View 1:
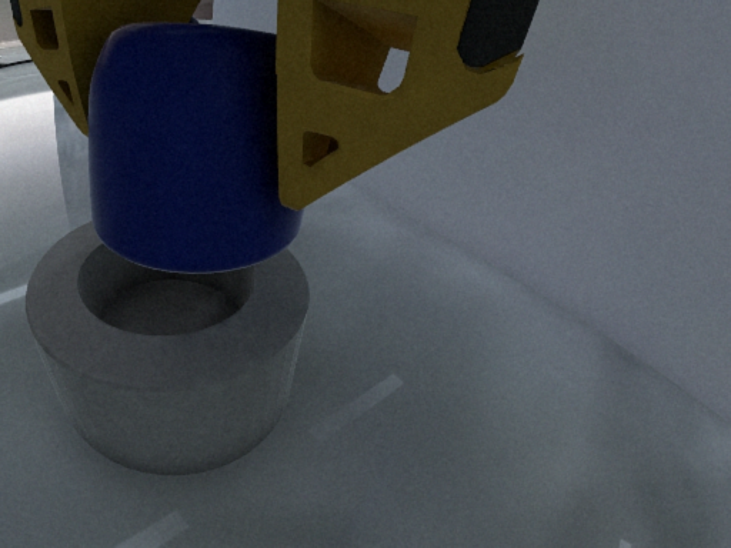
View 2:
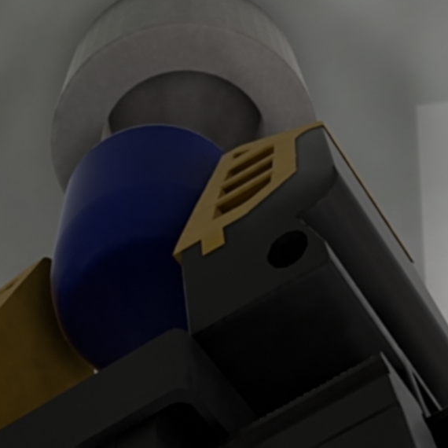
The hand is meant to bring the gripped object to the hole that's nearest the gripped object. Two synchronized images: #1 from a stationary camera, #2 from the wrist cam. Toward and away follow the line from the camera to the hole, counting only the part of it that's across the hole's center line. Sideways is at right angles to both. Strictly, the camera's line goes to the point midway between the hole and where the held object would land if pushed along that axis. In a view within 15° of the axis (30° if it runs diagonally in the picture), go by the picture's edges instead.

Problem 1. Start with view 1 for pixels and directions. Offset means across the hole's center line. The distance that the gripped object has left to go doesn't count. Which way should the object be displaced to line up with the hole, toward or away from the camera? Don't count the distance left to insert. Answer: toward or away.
away
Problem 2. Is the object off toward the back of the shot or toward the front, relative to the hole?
Toward the front
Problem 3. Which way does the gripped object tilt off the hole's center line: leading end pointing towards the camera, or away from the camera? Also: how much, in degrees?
1° towards
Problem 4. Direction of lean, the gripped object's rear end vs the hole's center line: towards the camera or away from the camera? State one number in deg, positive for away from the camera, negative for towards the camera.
1
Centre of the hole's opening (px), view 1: [166, 270]
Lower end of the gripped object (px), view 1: [196, 219]
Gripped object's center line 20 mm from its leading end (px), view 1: [204, 124]
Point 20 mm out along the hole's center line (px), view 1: [166, 192]
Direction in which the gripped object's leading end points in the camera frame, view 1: [-0.24, 0.83, 0.50]
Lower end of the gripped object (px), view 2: [155, 201]
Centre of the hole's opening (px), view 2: [185, 147]
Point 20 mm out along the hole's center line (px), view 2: [185, 190]
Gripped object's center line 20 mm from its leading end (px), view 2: [155, 253]
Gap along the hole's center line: 17 mm
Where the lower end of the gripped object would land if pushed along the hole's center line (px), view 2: [157, 164]
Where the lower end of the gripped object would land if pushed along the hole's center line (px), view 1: [194, 284]
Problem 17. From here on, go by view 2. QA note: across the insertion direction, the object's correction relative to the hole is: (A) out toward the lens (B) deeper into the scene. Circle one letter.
A
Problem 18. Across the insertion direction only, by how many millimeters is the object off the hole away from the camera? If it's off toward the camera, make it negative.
+5 mm
